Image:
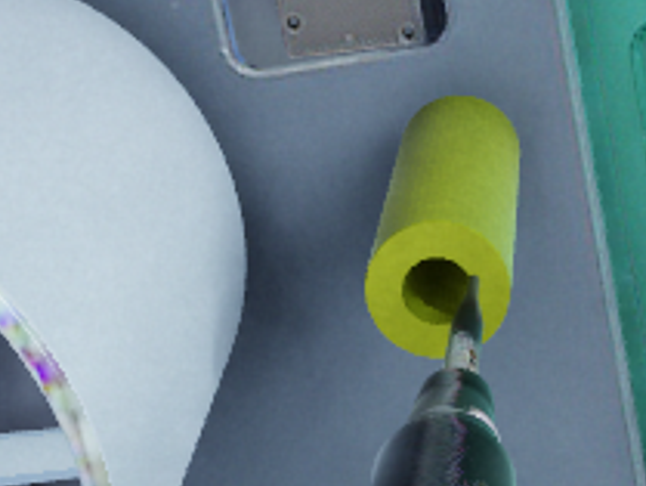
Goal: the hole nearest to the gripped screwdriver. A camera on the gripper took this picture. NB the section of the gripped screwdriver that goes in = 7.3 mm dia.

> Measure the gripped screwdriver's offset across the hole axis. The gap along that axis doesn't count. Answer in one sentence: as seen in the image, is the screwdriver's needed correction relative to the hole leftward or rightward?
Its needed correction is leftward.

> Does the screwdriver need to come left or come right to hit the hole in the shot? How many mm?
Left, 3.8 mm

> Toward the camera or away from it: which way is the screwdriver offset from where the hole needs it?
Toward

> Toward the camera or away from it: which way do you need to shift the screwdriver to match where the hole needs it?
Away

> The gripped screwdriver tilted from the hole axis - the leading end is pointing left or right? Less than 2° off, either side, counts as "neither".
neither

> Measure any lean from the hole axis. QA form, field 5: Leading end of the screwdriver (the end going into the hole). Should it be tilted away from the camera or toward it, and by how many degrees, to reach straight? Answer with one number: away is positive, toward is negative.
-2°

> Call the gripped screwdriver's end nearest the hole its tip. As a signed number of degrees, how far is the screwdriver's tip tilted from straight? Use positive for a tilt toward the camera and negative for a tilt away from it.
-2°

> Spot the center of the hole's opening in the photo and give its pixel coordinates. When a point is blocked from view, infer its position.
(437, 291)

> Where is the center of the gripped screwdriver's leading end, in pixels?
(474, 277)

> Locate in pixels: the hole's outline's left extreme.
(401, 286)

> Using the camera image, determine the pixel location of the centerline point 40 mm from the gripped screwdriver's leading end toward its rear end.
(452, 423)

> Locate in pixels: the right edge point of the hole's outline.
(472, 296)

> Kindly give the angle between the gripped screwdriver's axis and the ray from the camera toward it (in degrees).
19°

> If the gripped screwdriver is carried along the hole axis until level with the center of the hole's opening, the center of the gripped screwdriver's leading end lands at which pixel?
(474, 272)
